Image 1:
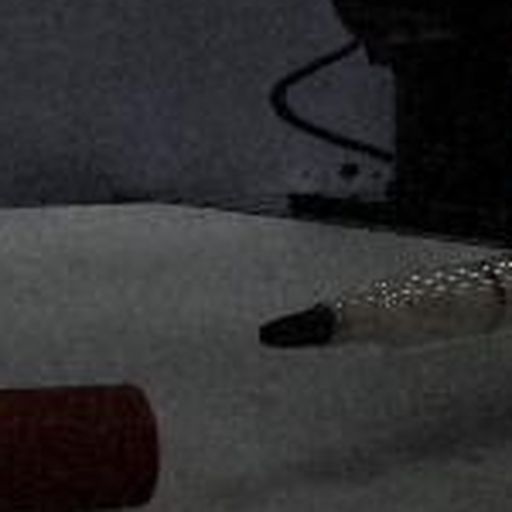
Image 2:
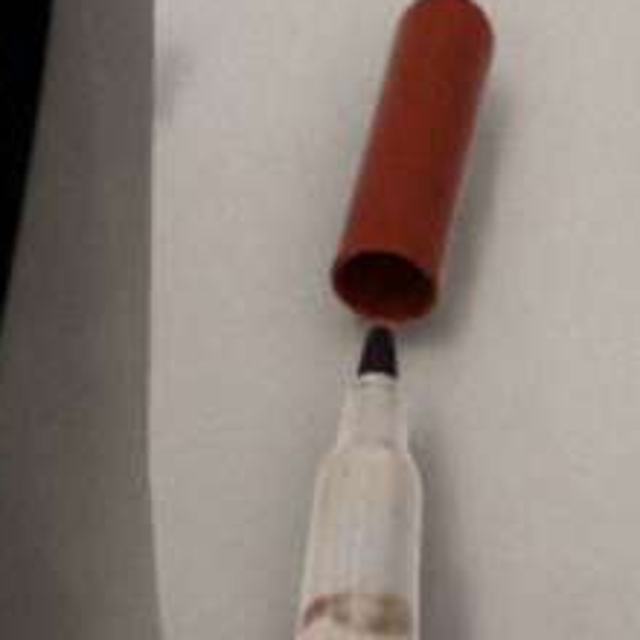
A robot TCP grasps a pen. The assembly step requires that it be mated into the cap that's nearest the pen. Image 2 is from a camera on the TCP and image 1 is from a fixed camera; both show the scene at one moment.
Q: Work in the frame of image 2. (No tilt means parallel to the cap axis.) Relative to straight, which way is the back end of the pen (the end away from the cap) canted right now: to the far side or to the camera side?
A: Camera side

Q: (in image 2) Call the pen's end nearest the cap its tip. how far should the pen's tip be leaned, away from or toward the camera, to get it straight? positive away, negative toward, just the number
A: -4°

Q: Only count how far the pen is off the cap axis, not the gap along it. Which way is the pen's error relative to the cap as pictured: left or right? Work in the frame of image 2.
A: Right

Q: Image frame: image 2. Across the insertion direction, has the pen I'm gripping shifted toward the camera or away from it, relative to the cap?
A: It has shifted toward the camera.

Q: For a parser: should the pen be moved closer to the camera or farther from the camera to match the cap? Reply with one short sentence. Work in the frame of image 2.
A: It should be moved farther from the camera.

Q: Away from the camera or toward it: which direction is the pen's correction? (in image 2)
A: Away from the camera.

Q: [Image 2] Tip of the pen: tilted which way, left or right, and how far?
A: 7° to the left

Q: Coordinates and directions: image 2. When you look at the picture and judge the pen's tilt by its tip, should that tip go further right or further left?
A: The tip should go further right.

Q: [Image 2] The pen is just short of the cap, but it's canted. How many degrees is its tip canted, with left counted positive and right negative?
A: +7°
